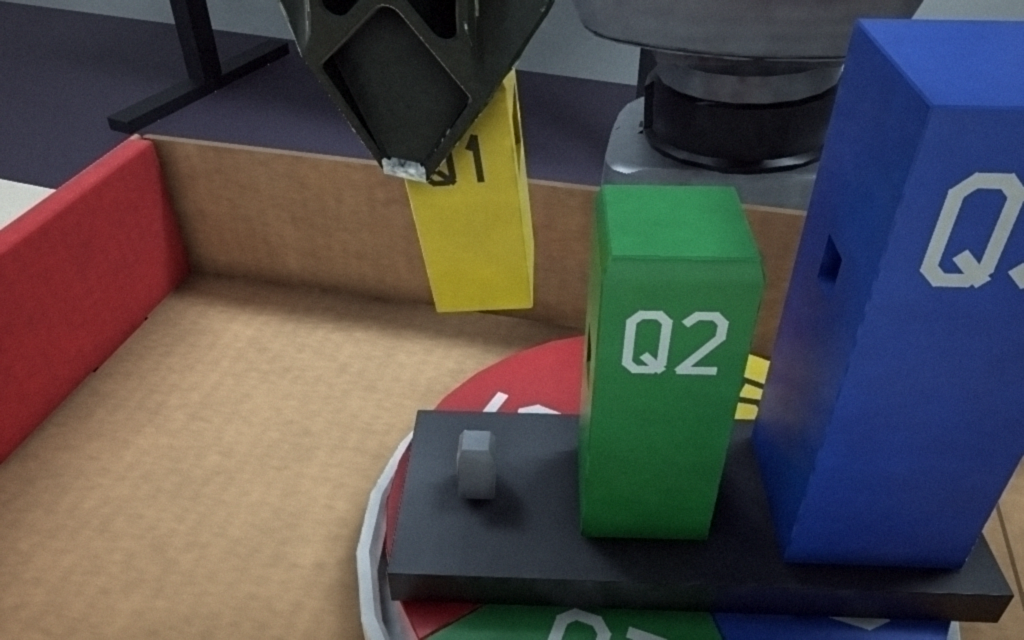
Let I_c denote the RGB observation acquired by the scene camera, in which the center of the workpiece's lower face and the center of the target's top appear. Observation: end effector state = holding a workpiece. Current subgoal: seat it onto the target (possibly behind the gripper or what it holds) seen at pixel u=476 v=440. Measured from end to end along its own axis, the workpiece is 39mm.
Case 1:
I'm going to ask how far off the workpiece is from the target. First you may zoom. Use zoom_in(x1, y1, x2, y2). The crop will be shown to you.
zoom_in(270, 90, 820, 640)
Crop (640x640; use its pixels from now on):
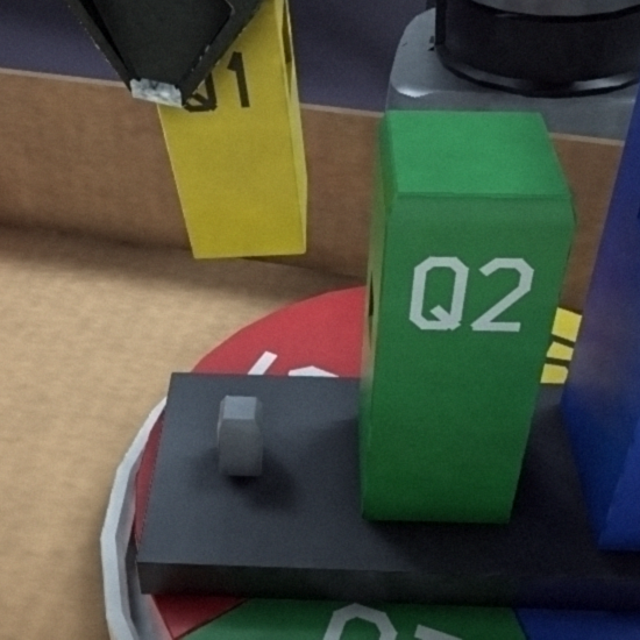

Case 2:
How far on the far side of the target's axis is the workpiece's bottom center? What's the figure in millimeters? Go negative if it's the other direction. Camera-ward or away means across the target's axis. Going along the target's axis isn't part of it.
-1.0

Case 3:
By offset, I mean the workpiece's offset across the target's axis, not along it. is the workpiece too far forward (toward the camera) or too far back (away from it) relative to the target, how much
too far forward, 1.0 mm

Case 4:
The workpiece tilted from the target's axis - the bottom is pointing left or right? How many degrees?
6 degrees right

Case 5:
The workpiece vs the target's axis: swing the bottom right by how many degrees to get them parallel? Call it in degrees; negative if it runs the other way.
-6

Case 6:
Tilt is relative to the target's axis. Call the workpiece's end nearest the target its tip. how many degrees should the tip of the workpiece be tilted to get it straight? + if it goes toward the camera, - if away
+9°

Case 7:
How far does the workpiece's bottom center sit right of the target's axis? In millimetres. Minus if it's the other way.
2.7
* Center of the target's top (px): (239, 407)
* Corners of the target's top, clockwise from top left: (222, 393), (259, 394), (257, 421), (219, 420)
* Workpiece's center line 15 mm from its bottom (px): (237, 127)
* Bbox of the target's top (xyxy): [219, 393, 259, 421]
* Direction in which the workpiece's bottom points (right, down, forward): [0.10, 0.68, 0.73]
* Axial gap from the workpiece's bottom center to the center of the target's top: 35.7 mm
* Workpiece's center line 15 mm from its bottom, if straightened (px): (250, 115)
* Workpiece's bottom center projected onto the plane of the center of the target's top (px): (257, 411)
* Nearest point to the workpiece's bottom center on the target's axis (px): (232, 214)
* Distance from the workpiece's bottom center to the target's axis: 2.9 mm
